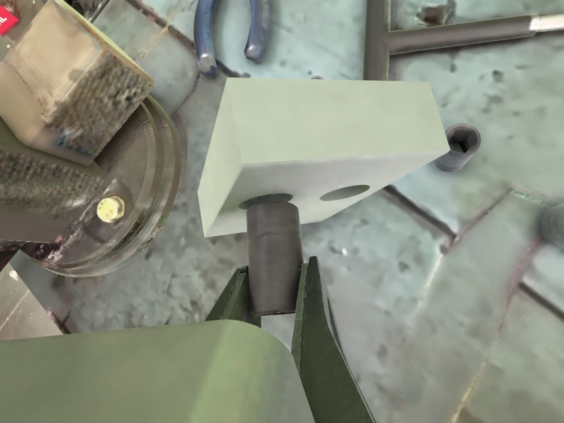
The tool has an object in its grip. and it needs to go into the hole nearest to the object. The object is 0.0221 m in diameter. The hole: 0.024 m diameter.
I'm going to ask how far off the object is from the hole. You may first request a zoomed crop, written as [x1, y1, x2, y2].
[180, 170, 370, 360]
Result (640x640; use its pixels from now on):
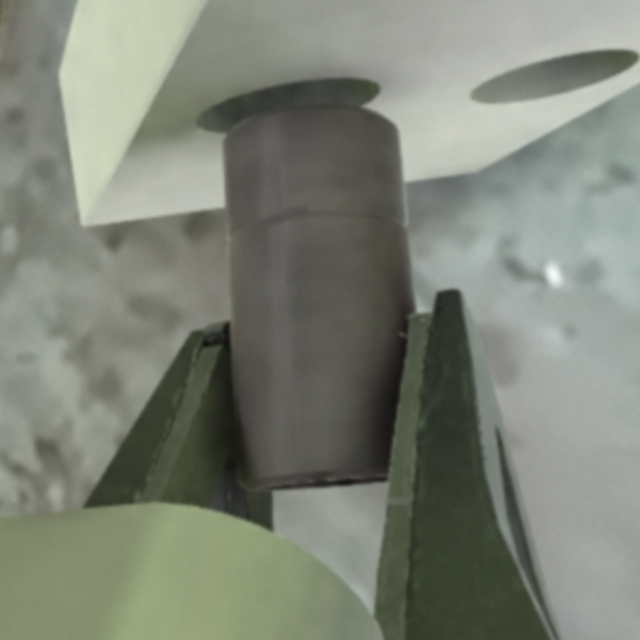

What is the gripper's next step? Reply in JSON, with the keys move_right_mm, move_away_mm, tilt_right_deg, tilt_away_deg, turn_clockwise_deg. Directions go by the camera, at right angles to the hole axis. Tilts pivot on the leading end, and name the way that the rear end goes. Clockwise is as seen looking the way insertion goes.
{"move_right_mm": -2.1, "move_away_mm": 2.3, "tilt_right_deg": 7, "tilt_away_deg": 8, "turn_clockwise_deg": 0}

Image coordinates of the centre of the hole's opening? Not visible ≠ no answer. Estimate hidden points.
[289, 107]

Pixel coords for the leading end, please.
[310, 132]

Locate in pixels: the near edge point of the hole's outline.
[283, 83]

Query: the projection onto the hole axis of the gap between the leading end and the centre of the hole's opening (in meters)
0.004 m

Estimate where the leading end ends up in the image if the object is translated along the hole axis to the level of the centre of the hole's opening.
[304, 100]
